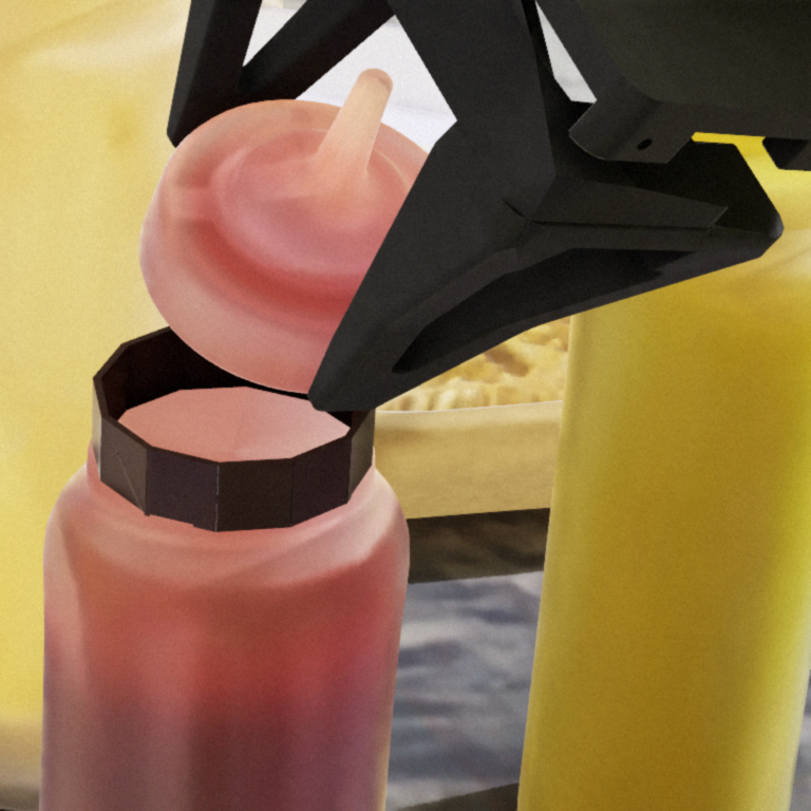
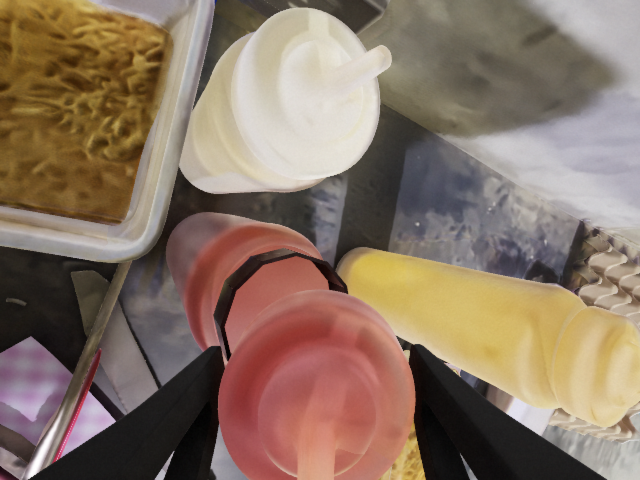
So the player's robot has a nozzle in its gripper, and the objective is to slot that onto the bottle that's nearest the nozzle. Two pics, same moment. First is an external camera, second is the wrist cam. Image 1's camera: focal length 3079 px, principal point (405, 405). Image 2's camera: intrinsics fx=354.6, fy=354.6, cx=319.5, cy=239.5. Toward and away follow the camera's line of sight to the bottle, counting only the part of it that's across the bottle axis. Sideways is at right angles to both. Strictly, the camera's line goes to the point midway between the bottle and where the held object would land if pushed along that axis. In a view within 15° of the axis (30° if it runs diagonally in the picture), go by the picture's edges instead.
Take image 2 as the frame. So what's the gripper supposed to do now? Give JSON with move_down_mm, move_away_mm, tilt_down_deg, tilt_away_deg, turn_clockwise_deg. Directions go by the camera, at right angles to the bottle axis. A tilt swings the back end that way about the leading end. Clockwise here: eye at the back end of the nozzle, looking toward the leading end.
{"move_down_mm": -8.0, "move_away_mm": -8.1, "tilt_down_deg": -18, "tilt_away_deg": 19, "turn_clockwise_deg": 0}
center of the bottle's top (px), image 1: (233, 389)
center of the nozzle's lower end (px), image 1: (296, 272)
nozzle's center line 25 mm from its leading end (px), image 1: (333, 185)
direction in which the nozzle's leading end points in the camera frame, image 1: [-0.28, 0.55, 0.79]
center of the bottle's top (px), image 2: (292, 321)
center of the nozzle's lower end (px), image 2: (316, 378)
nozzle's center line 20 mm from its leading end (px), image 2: (316, 417)
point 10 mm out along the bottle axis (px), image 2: (303, 330)
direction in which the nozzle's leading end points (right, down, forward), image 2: [0.00, -0.10, 0.99]
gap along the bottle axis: 21.4 mm
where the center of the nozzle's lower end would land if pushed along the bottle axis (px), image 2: (291, 351)
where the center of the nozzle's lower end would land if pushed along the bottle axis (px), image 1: (290, 376)
